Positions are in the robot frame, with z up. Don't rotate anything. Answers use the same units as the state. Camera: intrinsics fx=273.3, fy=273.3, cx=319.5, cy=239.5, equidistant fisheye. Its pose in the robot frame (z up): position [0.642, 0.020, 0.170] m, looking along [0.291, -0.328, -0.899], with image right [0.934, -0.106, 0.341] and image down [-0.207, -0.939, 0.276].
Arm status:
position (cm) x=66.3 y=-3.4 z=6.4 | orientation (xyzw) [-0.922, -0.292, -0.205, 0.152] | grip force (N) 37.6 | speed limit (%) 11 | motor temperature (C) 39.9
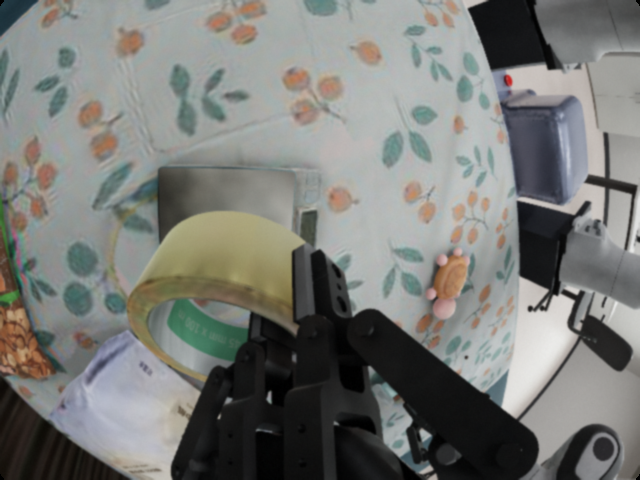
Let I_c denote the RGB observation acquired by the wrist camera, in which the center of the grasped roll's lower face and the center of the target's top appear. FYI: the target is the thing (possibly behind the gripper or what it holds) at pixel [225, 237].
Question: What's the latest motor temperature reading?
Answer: 39.9 C
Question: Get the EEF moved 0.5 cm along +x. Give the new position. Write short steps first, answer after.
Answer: Now at x=66.3 y=-3.4 z=6.4
Move by x=0.5 y=0.0 z=0.0
x: 66.3 + 0.5 = 66.8
y: -3.4 + 0.0 = -3.4
z: 6.4 + 0.0 = 6.4
So: x=66.8 y=-3.4 z=6.4
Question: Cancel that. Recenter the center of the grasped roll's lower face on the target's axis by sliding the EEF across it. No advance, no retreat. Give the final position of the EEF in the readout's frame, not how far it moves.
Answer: x=66.0 y=-1.7 z=6.4
